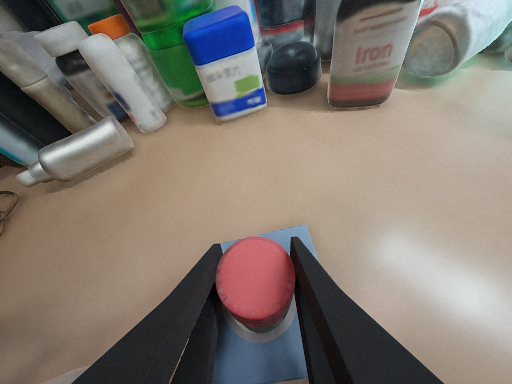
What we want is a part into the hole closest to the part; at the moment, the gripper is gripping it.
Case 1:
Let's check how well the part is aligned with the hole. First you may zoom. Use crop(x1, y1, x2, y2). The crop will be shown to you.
crop(210, 210, 360, 360)
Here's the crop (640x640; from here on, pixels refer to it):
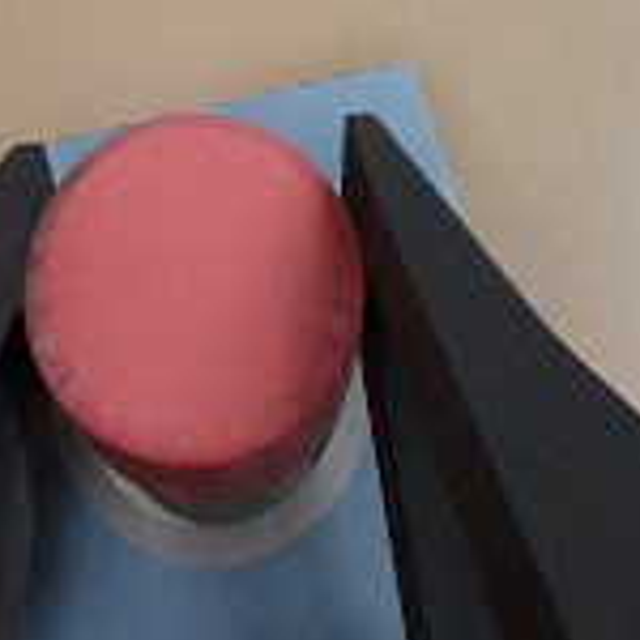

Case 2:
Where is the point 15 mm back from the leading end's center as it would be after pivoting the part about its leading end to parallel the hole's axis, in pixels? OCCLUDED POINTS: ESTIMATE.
x=167, y=284

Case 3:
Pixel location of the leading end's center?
x=203, y=318

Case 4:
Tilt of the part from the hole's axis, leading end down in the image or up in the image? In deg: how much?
Down, 4°

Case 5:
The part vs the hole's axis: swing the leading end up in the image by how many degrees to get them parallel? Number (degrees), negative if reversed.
4

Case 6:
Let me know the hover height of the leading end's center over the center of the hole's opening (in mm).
15.7 mm

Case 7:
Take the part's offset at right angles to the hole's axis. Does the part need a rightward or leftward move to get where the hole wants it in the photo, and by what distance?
Leftward, 3.3 mm

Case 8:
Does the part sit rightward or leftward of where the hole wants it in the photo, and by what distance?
Rightward, 3.3 mm

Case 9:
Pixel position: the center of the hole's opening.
x=206, y=354

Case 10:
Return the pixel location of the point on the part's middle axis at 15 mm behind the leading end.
x=192, y=271

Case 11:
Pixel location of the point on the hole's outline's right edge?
x=345, y=348

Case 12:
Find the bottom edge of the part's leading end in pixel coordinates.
x=203, y=503

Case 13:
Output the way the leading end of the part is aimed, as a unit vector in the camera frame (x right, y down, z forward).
[0.08, 0.66, 0.75]
